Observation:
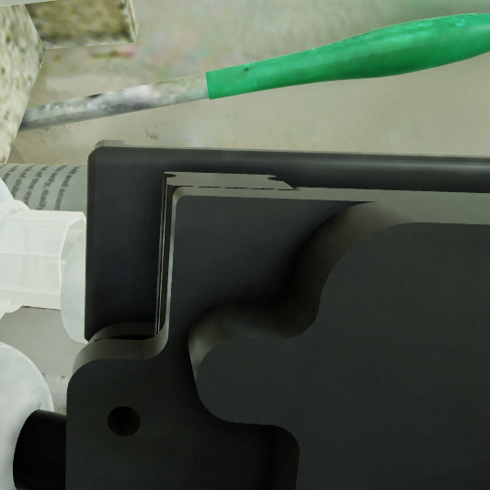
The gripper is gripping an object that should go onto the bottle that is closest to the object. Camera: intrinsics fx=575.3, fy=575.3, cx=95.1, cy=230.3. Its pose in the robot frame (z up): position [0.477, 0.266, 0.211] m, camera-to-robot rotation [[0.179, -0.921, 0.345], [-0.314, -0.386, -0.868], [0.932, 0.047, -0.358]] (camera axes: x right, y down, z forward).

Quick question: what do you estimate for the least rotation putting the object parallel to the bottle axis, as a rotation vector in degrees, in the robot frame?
[4, 8, 0]
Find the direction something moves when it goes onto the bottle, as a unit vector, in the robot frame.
[0.00, 0.00, -1.00]
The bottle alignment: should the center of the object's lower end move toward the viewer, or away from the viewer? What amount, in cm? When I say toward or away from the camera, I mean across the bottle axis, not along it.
Away, 0.1 cm
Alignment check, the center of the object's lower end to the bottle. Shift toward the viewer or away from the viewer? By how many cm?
Away, 0.1 cm
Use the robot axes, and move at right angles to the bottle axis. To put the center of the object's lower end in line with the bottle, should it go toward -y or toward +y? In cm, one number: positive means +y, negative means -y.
0.1
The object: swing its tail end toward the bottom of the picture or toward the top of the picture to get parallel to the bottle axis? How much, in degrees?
Up, 6°
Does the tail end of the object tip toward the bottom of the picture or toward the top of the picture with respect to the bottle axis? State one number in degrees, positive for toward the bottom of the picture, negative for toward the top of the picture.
6
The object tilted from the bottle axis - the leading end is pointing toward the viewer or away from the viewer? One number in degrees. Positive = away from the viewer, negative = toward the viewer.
7
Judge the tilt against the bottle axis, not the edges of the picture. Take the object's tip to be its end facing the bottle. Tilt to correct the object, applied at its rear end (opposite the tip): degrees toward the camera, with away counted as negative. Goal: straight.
-7°
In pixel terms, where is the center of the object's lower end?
[92, 280]
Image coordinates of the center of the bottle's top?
[77, 260]
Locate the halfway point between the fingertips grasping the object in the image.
[136, 268]
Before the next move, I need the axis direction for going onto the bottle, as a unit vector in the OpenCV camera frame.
[-0.93, -0.05, 0.36]
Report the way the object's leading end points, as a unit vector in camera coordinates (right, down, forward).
[-0.87, -0.14, 0.47]
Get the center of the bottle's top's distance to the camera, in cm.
13.7 cm
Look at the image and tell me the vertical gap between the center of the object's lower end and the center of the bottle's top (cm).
0.4 cm
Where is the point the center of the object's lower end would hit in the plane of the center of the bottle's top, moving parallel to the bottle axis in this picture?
[75, 279]
